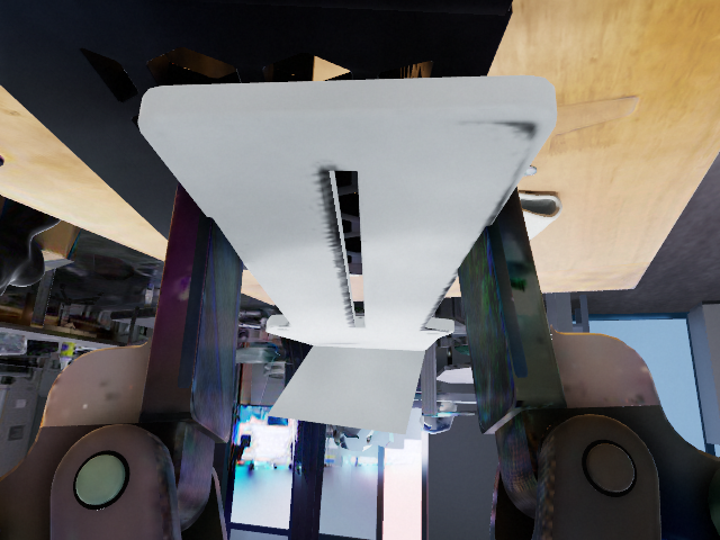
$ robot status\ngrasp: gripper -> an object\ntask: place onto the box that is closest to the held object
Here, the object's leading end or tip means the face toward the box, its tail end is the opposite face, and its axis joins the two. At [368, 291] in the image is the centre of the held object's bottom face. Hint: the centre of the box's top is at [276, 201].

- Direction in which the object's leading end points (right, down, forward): [0.03, -0.96, 0.28]
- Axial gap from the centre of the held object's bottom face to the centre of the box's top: 19 mm
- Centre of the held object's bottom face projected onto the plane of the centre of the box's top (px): [370, 222]

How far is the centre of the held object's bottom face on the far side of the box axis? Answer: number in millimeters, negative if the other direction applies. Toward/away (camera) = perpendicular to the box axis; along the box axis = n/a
9

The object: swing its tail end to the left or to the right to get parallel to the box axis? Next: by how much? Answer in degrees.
0 deg

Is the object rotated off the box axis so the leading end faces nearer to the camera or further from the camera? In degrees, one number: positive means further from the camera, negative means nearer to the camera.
0

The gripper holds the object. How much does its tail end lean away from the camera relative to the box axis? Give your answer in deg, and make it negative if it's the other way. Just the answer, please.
0
